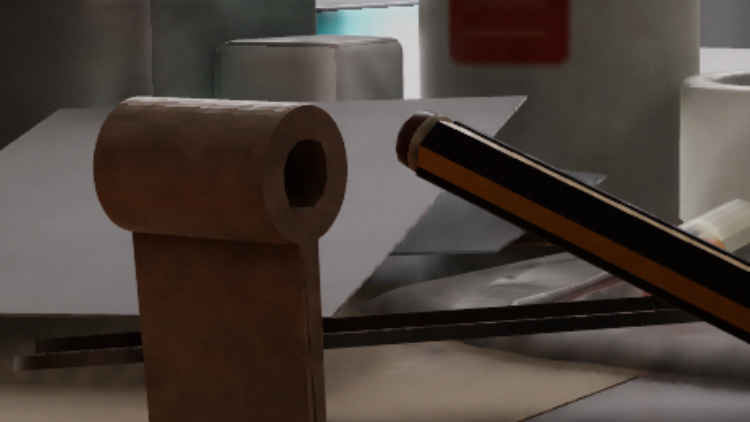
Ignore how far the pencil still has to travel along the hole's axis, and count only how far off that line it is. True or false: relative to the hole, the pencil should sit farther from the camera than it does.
False
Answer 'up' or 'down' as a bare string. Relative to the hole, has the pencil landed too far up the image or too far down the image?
up
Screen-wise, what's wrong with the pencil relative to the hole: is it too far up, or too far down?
It's too far up on the screen.
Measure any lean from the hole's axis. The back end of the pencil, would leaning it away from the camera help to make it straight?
Yes
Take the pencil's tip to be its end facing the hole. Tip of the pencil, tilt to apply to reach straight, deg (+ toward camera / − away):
2°
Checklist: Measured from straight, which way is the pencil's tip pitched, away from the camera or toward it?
The tip is pitched 2° away from the camera.
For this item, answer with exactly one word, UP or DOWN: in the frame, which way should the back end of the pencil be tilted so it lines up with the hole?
UP
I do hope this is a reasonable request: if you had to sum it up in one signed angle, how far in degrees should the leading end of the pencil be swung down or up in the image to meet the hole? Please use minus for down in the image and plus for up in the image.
-19°
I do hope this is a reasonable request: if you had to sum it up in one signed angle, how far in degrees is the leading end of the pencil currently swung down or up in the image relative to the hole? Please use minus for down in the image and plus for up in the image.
+19°
